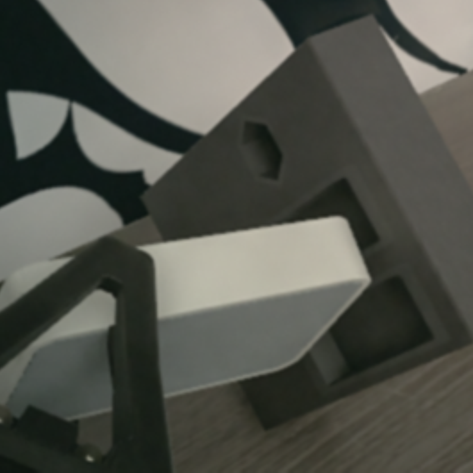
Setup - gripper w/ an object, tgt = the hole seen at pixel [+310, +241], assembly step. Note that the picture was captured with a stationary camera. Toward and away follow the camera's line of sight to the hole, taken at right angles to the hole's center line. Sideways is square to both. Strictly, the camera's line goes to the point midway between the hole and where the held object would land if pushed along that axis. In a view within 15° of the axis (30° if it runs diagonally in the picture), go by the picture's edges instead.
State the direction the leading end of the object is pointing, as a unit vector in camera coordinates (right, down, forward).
[0.78, -0.06, 0.62]
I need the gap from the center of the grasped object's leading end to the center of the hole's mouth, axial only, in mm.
6.4 mm
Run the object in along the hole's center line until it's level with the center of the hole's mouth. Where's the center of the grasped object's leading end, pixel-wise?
(337,285)
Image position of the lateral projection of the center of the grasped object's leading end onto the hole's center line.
(295,249)
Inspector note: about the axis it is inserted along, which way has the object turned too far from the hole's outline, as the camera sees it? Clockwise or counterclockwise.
counterclockwise
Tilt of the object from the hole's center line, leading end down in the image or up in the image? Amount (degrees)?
down, 16°
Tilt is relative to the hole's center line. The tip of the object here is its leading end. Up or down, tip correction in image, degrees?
Up 16°
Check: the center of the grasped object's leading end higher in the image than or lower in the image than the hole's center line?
lower
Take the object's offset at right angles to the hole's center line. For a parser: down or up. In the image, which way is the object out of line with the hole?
down
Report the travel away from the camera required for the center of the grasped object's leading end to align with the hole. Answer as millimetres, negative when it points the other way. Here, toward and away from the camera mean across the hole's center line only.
1.8
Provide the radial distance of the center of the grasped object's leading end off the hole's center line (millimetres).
16.8 mm
